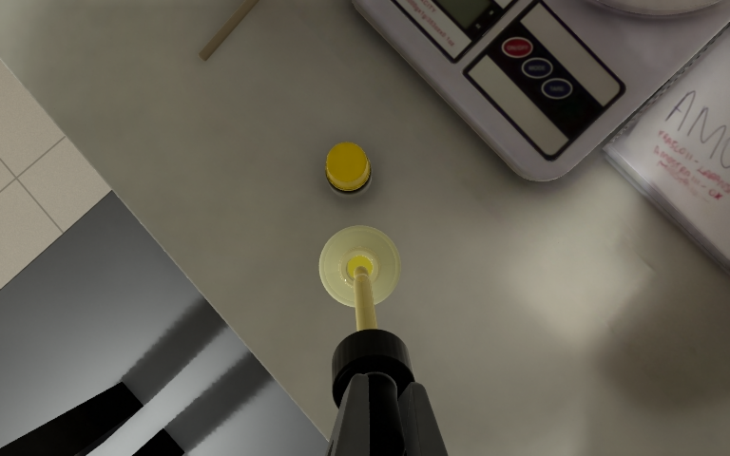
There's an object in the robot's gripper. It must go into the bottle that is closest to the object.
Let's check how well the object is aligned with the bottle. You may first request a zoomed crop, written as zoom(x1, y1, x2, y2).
zoom(300, 230, 400, 330)
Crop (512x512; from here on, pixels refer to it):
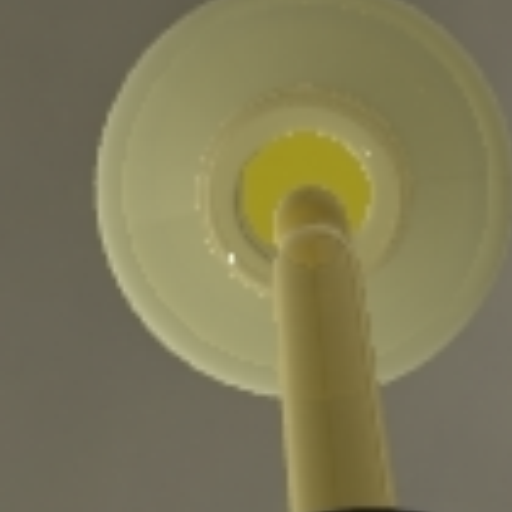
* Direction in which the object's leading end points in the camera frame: [-0.06, -0.36, 0.93]
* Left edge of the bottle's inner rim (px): (236, 199)
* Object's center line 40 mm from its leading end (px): (340, 478)
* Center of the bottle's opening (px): (304, 199)
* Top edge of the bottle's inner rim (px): (304, 132)
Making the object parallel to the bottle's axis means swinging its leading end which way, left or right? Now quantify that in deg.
Right, 3°
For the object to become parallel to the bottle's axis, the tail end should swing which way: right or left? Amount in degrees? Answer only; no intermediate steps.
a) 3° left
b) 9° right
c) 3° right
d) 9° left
a
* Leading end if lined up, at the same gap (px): (302, 206)
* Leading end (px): (309, 208)
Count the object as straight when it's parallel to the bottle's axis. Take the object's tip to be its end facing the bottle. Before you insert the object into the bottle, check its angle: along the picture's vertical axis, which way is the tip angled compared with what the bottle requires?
Up
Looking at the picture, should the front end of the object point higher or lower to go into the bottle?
lower
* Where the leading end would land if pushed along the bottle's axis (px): (310, 201)
